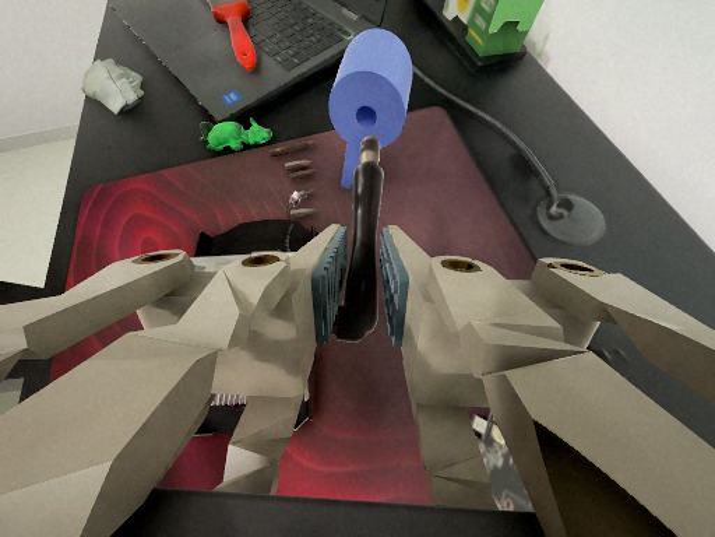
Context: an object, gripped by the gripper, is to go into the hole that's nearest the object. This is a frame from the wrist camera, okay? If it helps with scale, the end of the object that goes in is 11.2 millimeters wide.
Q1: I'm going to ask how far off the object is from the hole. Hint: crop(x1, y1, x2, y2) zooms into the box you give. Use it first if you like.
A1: crop(290, 30, 490, 230)
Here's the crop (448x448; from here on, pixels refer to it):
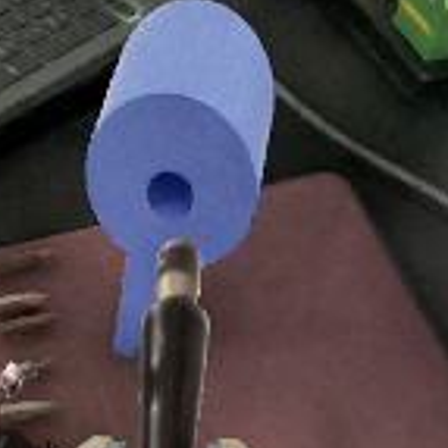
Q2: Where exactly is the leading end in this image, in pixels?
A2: x=179, y=254
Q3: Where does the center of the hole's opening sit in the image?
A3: x=170, y=196
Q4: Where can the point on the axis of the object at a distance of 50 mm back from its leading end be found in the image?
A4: x=167, y=420
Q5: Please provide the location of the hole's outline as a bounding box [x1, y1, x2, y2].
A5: [146, 170, 193, 219]
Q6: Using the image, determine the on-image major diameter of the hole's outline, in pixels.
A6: 50 px
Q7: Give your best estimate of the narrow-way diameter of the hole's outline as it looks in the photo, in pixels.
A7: 45 px
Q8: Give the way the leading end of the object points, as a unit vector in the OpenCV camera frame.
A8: [0.08, -0.93, 0.35]
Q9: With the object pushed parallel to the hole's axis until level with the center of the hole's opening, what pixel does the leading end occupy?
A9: x=199, y=168
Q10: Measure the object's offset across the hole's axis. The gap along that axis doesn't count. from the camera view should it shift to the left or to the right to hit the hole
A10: to the left
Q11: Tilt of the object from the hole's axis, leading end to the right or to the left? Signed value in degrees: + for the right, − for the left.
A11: -6
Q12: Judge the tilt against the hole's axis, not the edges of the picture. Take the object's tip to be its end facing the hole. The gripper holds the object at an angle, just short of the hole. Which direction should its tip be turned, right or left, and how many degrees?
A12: Right, 6 degrees
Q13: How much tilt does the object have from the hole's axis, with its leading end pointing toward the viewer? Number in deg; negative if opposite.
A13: -3
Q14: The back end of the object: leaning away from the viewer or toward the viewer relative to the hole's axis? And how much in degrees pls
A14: Toward, 3 degrees
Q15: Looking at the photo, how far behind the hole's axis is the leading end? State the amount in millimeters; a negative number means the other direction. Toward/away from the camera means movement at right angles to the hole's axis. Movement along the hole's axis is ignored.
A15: -10.0
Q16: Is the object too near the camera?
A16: Yes
